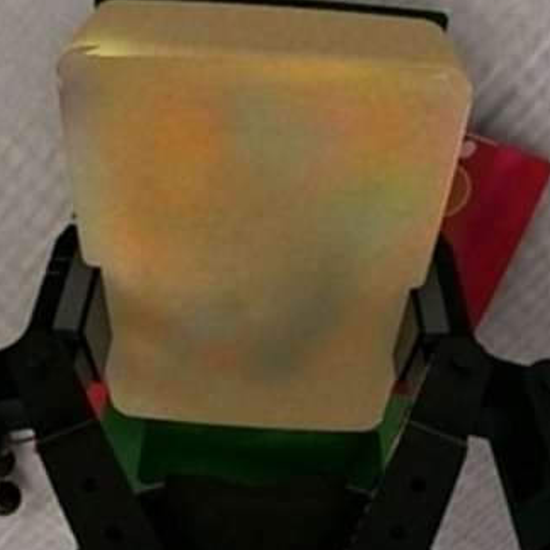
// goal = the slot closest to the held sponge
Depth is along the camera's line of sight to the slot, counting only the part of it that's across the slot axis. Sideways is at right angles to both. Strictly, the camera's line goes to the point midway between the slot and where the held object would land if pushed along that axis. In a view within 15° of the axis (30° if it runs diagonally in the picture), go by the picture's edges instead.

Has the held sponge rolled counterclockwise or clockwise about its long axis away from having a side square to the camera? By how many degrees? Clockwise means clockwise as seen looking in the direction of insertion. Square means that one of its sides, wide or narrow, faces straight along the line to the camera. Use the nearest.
1° clockwise
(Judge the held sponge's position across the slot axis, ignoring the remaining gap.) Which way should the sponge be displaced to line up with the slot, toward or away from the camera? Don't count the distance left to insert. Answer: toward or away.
toward
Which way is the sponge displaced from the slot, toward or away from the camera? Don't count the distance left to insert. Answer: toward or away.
away
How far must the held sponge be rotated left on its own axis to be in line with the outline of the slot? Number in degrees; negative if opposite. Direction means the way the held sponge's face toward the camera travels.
-1
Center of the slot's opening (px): (268, 458)
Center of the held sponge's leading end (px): (248, 385)
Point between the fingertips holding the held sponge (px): (254, 231)
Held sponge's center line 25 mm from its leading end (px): (251, 328)
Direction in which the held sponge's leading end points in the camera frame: [-0.07, 0.83, 0.56]
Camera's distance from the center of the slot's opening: 20.0 cm
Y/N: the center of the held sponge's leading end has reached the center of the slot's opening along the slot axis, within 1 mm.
No
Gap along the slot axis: 19.6 mm
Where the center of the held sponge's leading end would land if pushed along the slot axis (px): (231, 419)
